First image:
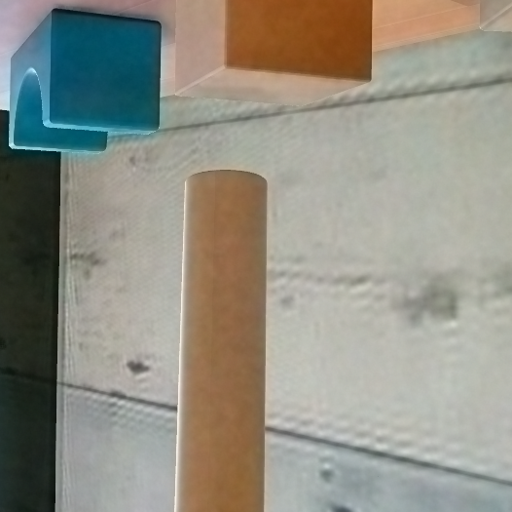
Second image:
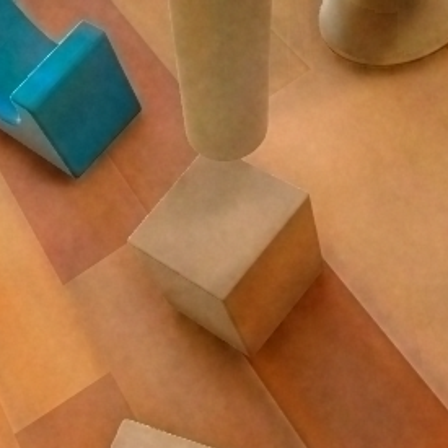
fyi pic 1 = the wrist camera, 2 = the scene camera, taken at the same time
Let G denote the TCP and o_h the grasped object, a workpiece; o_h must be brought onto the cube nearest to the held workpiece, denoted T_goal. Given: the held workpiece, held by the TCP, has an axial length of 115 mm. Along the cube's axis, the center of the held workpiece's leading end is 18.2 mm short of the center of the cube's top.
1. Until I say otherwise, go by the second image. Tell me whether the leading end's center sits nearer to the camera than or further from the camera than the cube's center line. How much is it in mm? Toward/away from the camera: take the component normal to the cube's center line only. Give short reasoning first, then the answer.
The second image: leading end at (226, 127), cube at (214, 217)
The first image: leading end at (226, 181), cube at (268, 89)
Let g be the gap along the axis, d the offset away from the second image's camera, and s the offset to the right in the second image
s ≈ 8.5 mm
In the second image it looks 13.9 mm out along the axis: 0.62 g + 0.78 d - 0.04 s = 13.9
In the first image it looks 16.8 mm out along the axis: 0.98 g + 0.1 d - 0.16 s = 16.8
Solving: g = 18.1 mm, d = 3.8 mm
Final answer: 3.8 mm further
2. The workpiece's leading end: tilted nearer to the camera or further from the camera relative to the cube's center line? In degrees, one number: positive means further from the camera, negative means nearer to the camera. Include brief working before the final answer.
Leading end at (226, 127)
20 mm back along its center line: (220, 43)
If it were straight, that would be at (197, 40)
The difference has a component of 10.0 px nearer to the camera
At about 4.38 px/mm, that's 10.0 / 4.38 = 2.3 mm
Its tail end leans asin(2.3 / 20) = 7° that way, so its leading end points further from the camera
Final answer: 7
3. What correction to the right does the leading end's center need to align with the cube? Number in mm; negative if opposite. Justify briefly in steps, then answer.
Leading end at (226, 127), cube at (214, 217)
Gap along the axis ≈ 18.2 mm
Pushed straight on, it lands at (247, 187)
Its miss has a component of 40.6 px to the right
Scale that way ≈ 4.8 px/mm
Offset = 40.6 / 4.8 = 8.5 mm
Final answer: -8.5
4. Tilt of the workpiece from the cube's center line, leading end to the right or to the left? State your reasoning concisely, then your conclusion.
Leading end at (226, 127)
20 mm back along its center line: (220, 43)
If it were straight, that would be at (197, 40)
The difference has a component of 20.0 px to the right
At about 6.38 px/mm, that's 20.0 / 6.38 = 3.1 mm
Its tail end leans asin(3.1 / 20) = 9° that way, so its leading end points to the left
Final answer: left
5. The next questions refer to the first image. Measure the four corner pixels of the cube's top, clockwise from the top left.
(173, 96), (225, 67), (373, 82), (303, 107)
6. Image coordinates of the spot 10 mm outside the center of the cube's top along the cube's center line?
(267, 141)
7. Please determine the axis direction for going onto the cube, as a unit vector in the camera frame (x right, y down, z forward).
[0.02, -1.00, 0.02]
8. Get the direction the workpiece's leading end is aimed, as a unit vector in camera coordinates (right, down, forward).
[0.02, -0.98, 0.21]
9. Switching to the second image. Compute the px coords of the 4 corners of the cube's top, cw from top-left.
(208, 141), (311, 192), (222, 301), (124, 240)
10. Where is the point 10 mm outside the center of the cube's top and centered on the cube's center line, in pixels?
(202, 187)
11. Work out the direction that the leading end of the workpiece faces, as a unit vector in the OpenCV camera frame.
[0.11, 0.30, 0.95]
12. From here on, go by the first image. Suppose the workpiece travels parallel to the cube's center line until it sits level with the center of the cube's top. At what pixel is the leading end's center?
(227, 84)
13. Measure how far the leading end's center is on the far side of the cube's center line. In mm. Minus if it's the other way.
-5.0
